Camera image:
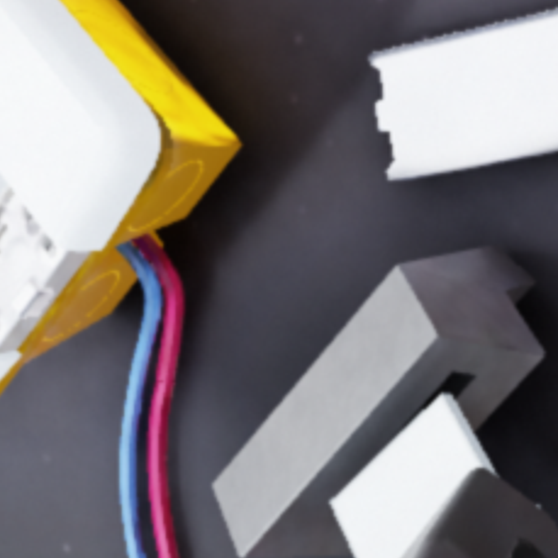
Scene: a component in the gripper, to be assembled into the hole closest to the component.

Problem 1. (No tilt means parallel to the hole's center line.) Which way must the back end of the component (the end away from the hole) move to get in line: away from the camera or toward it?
Toward it
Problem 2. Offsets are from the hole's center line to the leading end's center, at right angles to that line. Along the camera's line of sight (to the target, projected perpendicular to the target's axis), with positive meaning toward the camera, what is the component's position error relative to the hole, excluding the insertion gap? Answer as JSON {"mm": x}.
{"mm": 6.6}
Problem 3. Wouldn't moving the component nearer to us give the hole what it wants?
No
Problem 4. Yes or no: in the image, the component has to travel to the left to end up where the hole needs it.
No
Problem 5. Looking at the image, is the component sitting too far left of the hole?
Yes
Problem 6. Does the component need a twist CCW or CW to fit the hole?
It needs a 3° twist CCW.
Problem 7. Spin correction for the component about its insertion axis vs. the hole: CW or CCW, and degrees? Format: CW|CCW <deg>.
CCW 3
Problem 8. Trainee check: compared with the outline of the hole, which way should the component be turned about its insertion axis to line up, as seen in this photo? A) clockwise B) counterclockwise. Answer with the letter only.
B
